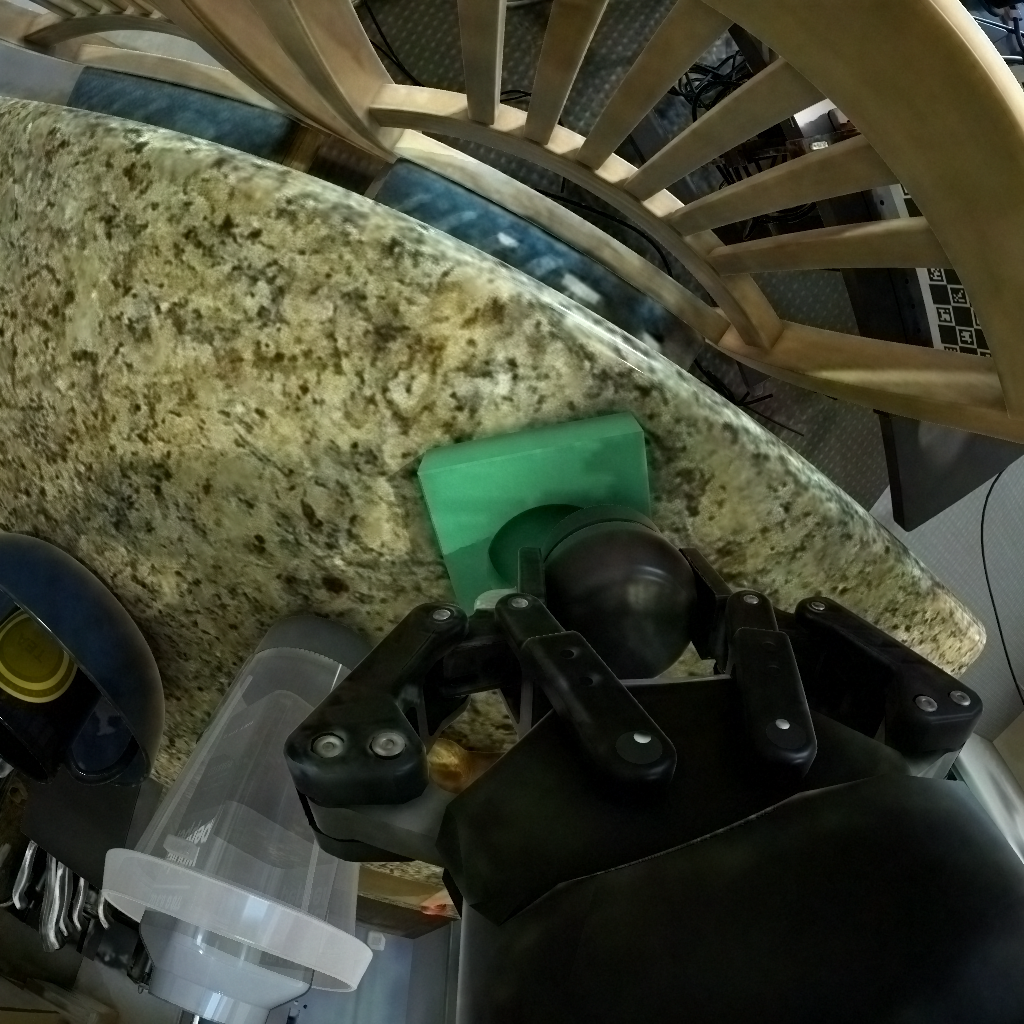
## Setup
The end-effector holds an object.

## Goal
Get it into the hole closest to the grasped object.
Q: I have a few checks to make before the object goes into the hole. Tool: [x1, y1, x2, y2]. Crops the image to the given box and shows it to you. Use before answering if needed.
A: [440, 360, 810, 730]
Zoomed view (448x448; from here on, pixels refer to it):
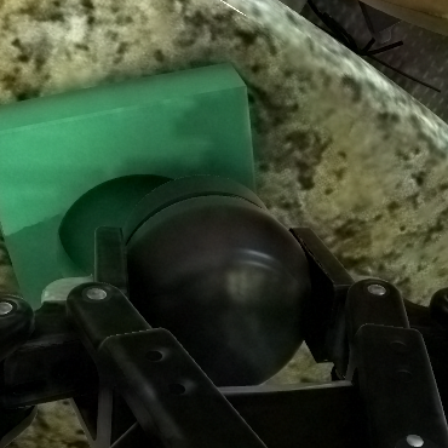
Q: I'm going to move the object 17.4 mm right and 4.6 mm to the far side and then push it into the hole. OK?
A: No. That move goes the wrong way. Swing the object's back end 5 deg to the far side, pivoting on its leading end. Shift the object 17.4 mm left and 4.6 mm to the far side. Then guide it straight in.
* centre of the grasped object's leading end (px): (197, 248)
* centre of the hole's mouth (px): (139, 250)
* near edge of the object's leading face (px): (185, 175)
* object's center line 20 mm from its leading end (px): (208, 284)
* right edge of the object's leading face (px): (275, 231)
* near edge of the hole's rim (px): (123, 176)
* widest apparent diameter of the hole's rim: 167 px
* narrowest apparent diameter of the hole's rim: 140 px
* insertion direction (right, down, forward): [0.00, -0.47, 0.88]
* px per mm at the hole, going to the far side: 2.6
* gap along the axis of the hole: 11.7 mm
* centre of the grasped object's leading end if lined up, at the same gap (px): (142, 271)
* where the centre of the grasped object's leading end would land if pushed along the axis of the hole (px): (192, 227)
